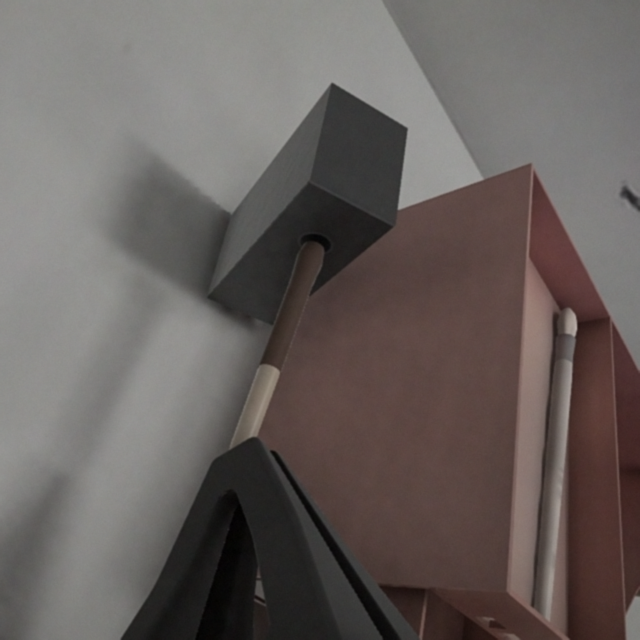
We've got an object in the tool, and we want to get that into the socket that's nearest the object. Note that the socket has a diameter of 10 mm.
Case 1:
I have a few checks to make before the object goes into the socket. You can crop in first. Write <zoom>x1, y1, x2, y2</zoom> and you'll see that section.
<zoom>230, 190, 390, 350</zoom>
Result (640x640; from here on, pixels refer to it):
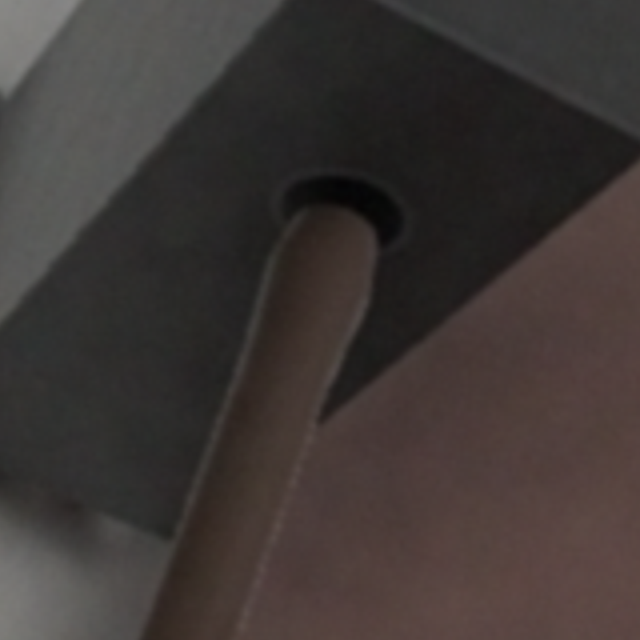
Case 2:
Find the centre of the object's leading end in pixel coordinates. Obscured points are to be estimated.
(336, 233)
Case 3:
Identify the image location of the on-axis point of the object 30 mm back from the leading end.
(223, 539)
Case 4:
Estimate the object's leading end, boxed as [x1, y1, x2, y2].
[292, 202, 379, 264]
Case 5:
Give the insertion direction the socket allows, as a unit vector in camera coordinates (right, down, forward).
[0.16, -0.85, 0.50]
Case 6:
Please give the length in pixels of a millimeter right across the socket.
12.3
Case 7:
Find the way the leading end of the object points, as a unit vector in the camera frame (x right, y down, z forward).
[0.27, -0.80, 0.53]
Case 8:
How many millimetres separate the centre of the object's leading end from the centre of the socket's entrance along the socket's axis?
4.3 mm
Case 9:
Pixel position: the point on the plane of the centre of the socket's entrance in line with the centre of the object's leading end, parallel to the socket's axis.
(344, 190)
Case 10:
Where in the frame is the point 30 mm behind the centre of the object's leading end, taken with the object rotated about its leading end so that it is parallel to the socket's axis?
(269, 559)
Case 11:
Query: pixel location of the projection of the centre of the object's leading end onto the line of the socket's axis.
(333, 257)
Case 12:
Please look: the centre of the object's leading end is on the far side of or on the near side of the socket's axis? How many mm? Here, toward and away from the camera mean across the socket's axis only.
Near side, 3.2 mm
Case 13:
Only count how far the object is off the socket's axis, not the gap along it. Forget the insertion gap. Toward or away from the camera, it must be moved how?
Away from the camera
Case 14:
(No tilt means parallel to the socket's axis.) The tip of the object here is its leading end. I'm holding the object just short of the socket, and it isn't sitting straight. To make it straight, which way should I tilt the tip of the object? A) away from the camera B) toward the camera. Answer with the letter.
B
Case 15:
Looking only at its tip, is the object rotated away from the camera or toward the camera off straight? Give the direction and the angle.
Away from the camera, 2°
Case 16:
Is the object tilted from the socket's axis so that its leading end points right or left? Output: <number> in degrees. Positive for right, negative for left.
7
